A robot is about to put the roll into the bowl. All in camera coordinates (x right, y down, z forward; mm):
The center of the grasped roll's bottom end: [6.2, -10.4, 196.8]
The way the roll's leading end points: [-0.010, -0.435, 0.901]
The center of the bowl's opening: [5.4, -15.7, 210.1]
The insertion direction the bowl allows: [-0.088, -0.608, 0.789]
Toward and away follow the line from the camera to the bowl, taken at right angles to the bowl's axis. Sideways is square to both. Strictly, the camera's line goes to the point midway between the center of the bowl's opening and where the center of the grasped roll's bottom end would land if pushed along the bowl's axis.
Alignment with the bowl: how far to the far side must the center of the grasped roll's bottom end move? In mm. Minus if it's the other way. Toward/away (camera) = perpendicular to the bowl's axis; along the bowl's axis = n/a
+3.9
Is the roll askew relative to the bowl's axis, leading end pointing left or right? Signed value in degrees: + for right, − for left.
+2
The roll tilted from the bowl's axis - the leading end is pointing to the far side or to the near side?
far side
